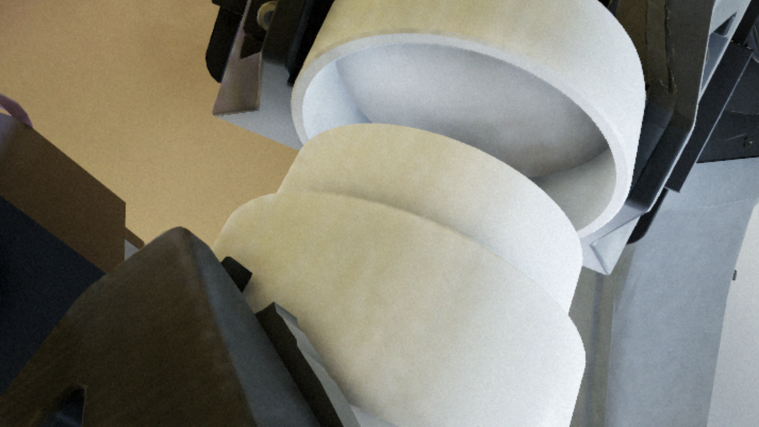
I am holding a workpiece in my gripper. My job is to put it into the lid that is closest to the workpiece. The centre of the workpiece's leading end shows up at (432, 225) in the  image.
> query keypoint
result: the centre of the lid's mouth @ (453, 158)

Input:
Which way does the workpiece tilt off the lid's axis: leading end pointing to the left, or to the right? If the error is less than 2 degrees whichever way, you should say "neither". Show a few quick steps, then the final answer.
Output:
Leading end at (432, 225)
10 mm back along its center line: (395, 315)
If it were straight, that would be at (402, 317)
The difference has a component of 7.8 px to the left
At about 11.18 px/mm, that's 7.8 / 11.18 = 0.7 mm
Its back end leans asin(0.7 / 10) = 4° that way, so its leading end points to the right
=> right
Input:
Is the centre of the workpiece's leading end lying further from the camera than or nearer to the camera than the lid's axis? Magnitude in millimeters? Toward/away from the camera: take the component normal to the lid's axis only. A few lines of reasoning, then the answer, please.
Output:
Leading end at (432, 225), lid at (453, 158)
Gap along the axis ≈ 6.3 mm
Pushed straight in, it lands at (449, 172)
Its miss has a component of 14.5 px further from the camera
Scale that way ≈ 5.68 px/mm
Offset = 14.5 / 5.68 = 2.6 mm
=> further, 2.6 mm
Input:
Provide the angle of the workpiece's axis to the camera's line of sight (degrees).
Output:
61 degrees
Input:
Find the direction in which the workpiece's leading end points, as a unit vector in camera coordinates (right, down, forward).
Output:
[0.35, -0.79, 0.50]
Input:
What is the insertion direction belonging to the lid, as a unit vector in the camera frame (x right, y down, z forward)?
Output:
[0.29, -0.81, 0.51]
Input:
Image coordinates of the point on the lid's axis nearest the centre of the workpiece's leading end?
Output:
(435, 211)
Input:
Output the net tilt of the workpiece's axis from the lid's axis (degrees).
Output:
4 degrees
